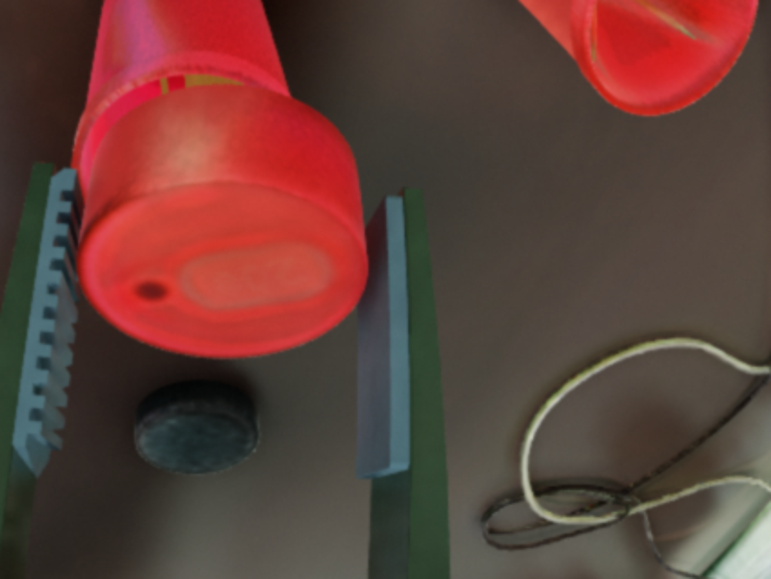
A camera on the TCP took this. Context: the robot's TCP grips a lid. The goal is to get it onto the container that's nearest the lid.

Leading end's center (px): [224, 189]
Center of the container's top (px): [192, 175]
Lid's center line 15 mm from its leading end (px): [222, 250]
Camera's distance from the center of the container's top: 15.2 cm
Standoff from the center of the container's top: 5 mm
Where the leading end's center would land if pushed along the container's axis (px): [222, 173]
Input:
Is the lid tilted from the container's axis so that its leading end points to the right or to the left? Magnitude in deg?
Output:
6° right
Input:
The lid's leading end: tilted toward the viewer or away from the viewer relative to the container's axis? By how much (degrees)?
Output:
10° toward
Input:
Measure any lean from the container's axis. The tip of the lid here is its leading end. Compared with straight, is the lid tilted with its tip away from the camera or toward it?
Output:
It's tilted with its tip toward the camera.
